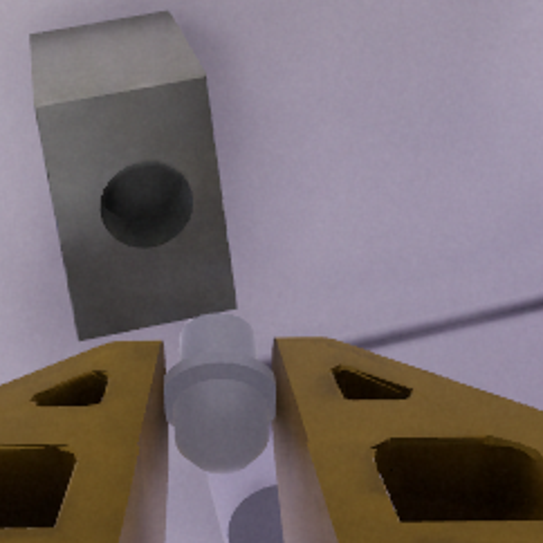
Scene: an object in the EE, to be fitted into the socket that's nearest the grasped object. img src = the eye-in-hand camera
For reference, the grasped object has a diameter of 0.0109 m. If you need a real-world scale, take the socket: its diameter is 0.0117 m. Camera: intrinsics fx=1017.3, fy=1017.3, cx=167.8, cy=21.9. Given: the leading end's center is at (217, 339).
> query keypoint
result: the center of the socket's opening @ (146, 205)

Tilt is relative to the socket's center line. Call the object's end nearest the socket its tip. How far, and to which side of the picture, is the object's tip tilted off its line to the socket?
13° to the right
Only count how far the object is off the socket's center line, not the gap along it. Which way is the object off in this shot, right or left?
It's off to the right.
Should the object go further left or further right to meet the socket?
left
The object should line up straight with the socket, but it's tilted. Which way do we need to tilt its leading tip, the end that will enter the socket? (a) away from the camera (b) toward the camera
a
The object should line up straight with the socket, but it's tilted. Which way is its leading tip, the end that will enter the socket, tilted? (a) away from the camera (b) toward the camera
b
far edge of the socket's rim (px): (159, 245)
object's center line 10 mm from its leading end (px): (221, 429)
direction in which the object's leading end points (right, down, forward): [0.01, -0.53, 0.85]
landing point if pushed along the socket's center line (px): (170, 203)
